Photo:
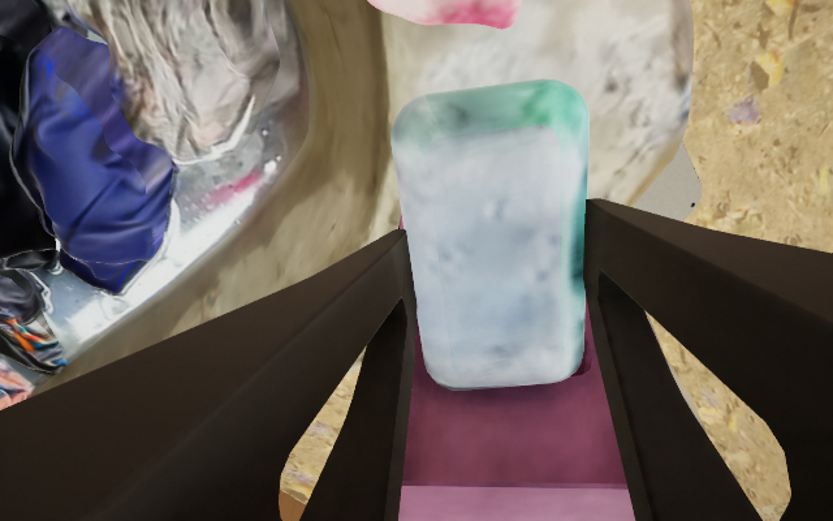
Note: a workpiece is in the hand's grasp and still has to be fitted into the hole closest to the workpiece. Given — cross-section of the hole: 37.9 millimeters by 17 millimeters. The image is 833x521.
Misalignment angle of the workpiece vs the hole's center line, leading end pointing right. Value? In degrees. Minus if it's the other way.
1

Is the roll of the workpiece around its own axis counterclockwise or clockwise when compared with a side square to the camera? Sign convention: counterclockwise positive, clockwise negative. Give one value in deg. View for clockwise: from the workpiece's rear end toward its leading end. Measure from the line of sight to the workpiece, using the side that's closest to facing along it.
5

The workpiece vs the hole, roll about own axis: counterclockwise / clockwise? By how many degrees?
5 degrees counterclockwise

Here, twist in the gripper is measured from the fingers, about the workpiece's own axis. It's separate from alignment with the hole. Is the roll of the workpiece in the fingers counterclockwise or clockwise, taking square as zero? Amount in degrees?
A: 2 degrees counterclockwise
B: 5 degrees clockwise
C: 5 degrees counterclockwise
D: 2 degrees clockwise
C

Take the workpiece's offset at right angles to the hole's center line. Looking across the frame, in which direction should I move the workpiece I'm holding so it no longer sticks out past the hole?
To the right.

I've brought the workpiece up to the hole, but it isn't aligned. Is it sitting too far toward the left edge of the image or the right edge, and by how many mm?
The left edge, 1.3 mm

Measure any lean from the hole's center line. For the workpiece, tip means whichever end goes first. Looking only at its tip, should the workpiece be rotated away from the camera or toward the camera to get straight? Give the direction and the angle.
Away from the camera, 12°

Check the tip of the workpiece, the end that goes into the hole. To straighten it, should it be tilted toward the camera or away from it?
Away from it

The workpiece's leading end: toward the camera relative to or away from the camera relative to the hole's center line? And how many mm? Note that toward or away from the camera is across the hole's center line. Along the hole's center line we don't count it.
9.7 mm toward
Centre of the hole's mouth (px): x=508, y=349
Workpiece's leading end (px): x=503, y=375
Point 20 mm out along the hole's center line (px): x=506, y=288
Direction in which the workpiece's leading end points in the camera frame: [0.13, 0.89, 0.43]
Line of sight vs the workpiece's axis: 50 degrees
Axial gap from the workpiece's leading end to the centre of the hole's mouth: 2.2 mm
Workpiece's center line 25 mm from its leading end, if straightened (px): x=500, y=293
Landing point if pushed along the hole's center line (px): x=503, y=382
